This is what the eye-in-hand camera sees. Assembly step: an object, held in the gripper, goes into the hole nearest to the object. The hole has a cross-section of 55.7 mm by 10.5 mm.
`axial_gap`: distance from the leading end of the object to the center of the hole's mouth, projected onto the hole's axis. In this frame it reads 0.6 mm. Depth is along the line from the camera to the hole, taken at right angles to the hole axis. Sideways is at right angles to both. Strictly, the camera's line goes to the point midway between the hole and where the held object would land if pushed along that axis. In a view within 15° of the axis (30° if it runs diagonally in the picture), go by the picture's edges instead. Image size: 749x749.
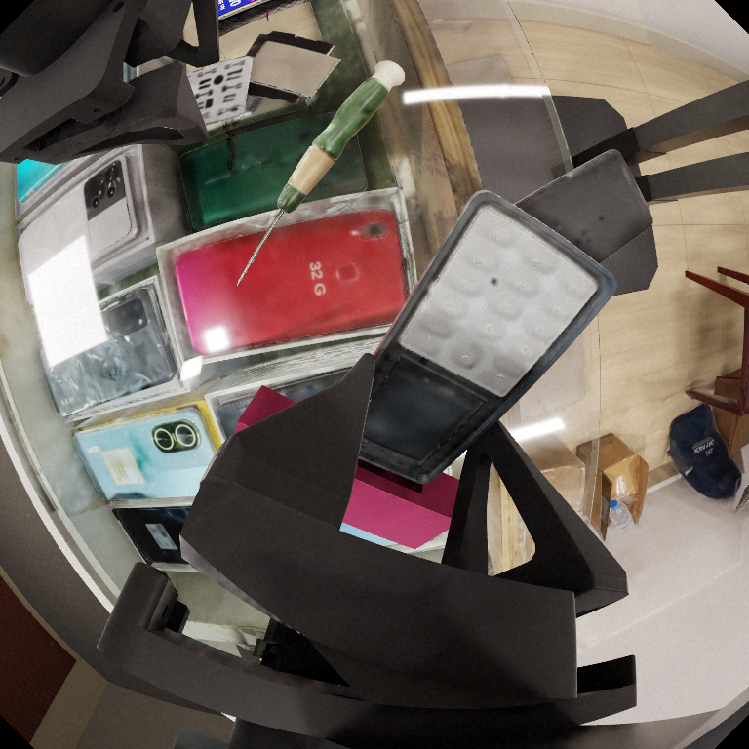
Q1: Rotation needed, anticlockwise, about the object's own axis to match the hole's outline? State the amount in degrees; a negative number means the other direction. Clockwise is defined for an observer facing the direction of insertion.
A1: -1
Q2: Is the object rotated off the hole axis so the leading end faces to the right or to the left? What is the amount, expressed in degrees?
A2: 1 degree right
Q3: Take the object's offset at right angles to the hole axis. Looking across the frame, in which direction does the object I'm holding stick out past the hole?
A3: To the right.
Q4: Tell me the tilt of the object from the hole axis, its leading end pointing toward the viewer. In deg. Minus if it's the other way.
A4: -1
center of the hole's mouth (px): [368, 460]
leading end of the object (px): [376, 461]
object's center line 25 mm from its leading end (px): [403, 429]
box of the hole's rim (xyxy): [305, 423, 424, 494]
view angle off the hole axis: 41 degrees
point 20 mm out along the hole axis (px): [389, 434]
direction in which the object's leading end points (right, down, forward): [-0.42, 0.67, 0.61]
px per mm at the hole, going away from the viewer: 1.7
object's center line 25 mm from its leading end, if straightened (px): [404, 429]
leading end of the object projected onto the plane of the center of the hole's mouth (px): [375, 462]
